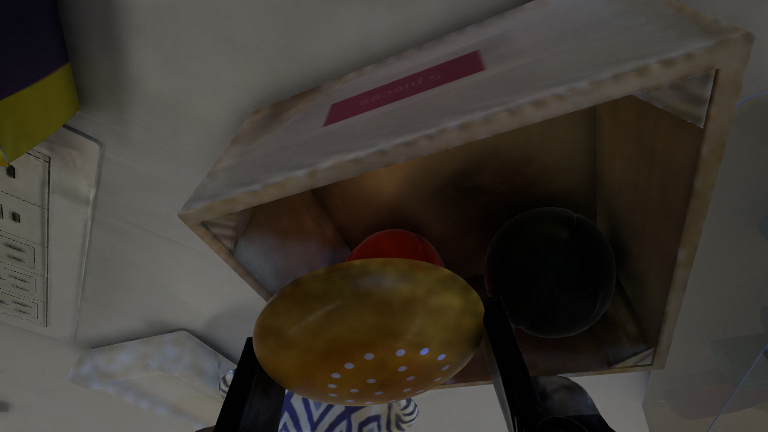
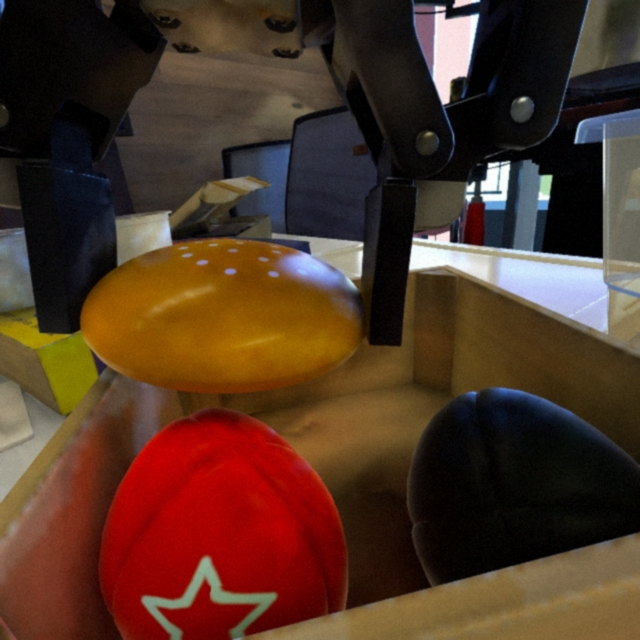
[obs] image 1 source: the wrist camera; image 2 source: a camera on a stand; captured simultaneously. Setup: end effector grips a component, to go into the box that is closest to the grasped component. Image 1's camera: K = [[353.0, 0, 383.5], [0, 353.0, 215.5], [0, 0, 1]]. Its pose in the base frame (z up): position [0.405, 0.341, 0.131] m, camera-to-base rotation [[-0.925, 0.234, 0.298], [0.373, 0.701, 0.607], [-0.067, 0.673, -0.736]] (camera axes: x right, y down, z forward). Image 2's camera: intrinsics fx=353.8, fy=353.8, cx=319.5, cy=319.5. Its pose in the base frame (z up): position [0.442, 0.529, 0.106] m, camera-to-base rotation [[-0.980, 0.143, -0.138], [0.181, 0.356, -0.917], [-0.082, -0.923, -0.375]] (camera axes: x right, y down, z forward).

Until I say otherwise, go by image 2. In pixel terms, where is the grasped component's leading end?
(237, 319)

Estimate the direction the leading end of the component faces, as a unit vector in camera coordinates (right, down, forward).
[-0.09, 0.90, 0.42]

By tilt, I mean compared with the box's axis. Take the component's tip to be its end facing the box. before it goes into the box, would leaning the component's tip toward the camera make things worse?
no

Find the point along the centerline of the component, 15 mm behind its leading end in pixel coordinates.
(236, 267)

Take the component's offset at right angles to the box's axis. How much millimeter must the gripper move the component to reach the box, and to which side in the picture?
28.9 mm to the right

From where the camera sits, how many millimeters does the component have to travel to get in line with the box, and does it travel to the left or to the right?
28.9 mm, to the right

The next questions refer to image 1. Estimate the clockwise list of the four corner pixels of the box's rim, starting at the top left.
(197, 221), (716, 65), (654, 365), (369, 392)

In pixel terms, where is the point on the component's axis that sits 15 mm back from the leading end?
(375, 371)

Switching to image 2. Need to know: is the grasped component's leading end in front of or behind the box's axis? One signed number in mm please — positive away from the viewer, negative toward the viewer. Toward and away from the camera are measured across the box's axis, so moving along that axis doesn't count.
8.4

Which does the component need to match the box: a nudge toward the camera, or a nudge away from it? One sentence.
It needs a nudge toward the camera.

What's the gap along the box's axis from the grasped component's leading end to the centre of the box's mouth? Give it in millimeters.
9.0 mm

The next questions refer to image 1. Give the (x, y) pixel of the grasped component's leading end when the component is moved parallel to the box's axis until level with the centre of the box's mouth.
(373, 301)

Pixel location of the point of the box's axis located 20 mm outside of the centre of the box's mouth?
(468, 362)

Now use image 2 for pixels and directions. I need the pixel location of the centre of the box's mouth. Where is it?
(346, 348)

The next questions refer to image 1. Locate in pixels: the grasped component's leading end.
(371, 325)

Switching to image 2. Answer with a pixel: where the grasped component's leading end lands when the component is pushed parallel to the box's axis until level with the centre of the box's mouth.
(242, 348)

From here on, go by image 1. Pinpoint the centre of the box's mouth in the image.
(462, 304)
